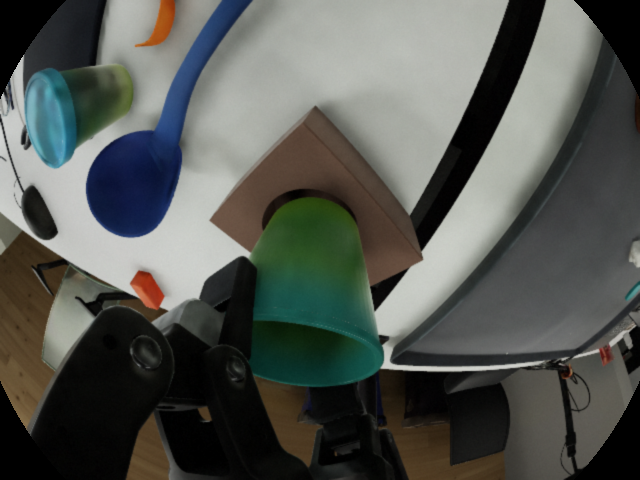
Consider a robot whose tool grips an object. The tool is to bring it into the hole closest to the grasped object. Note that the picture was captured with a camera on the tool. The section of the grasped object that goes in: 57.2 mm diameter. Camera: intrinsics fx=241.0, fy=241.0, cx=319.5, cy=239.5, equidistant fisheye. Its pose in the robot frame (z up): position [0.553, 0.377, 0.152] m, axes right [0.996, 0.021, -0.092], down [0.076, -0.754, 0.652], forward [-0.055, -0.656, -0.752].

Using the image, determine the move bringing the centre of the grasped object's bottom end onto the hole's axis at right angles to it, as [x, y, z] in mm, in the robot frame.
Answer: [-2.8, -0.7, 0.0]
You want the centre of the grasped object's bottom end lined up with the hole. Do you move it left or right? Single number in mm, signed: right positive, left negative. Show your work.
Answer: Leading end at (313, 234), hole at (309, 231)
Gap along the axis ≈ 3.2 mm
Pushed straight in, it lands at (314, 231)
Its miss has a component of 4.5 px right
Scale that way ≈ 1.69 px/mm
Offset = 4.5 / 1.69 = 2.7 mm
Answer: -2.7
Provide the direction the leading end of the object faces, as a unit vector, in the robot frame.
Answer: [-0.01, -0.02, -1.00]
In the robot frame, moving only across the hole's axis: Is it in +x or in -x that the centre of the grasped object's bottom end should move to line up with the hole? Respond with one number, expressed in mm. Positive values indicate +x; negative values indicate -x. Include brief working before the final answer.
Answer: Move right ≈ -2.7 mm, along [0.99, -0.14, 0.00]
Move away from the camera ≈ 1.1 mm, along [-0.14, -0.99, 0.00]
x: -2.7 × 0.99 + 1.1 × -0.14 = -2.8 mm
Answer: -2.8
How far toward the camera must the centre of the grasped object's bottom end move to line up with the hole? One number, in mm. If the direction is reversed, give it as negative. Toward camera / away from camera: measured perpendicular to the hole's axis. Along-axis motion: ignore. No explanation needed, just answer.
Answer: -1.1
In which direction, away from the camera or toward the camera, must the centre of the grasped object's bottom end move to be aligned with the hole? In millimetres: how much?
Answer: away, 1.1 mm
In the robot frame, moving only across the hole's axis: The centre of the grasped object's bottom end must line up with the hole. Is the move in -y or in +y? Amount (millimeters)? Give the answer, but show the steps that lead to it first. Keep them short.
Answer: Move right ≈ -2.7 mm, along [0.99, -0.14, 0.00]
Move away from the camera ≈ 1.1 mm, along [-0.14, -0.99, 0.00]
y: -2.7 × -0.14 + 1.1 × -0.99 = -0.7 mm
Answer: -y, 0.7 mm
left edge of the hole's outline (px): (261, 223)
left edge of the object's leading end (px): (270, 226)
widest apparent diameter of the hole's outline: 97 px
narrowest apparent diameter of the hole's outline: 75 px
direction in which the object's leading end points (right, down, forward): [0.08, -0.64, 0.77]
